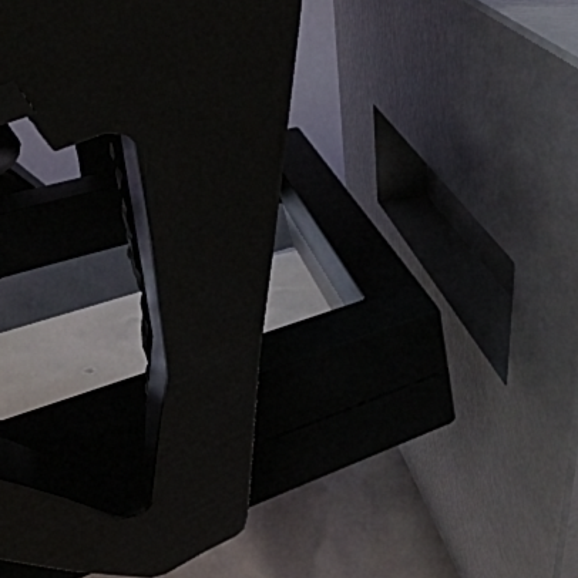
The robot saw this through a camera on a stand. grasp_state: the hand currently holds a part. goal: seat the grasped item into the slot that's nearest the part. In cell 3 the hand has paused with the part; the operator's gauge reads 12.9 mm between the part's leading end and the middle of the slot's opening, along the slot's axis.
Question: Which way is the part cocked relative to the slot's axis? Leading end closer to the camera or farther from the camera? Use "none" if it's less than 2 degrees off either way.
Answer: none
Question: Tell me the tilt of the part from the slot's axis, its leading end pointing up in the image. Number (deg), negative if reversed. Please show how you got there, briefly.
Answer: Leading end at (367, 253)
50 mm back along its center line: (44, 353)
If it were straight, that would be at (27, 306)
The difference has a component of 49.6 px down in the image
At about 6.85 px/mm, that's 49.6 / 6.85 = 7.2 mm
Its back end leans asin(7.2 / 50) = 8° that way, so its leading end points up in the image
Answer: 8
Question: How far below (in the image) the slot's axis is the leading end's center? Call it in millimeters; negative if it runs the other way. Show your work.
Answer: Leading end at (367, 253), slot at (430, 225)
Gap along the axis ≈ 12.9 mm
Pushed straight in, it lands at (438, 242)
Its miss has a component of 18.1 px down in the image
Scale that way ≈ 5.54 px/mm
Offset = 18.1 / 5.54 = 3.3 mm
Answer: 3.3
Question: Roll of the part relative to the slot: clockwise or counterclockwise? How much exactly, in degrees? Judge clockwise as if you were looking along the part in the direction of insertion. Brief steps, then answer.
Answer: Across its leading end, its midline runs from (356, 198) to (377, 303)
Matched to the slot, that would run from (355, 197) to (378, 303)
So it's rolled about 1° clockwise
Answer: 1 degree clockwise
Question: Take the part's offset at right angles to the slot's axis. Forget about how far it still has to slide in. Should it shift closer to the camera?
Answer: No
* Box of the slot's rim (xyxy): [373, 103, 515, 387]
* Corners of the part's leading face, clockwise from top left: (298, 124), (442, 308), (458, 422), (321, 219)
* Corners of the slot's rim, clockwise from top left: (373, 103), (515, 263), (506, 387), (377, 201)
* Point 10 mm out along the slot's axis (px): (376, 232)
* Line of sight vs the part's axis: 79 degrees
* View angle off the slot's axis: 73 degrees
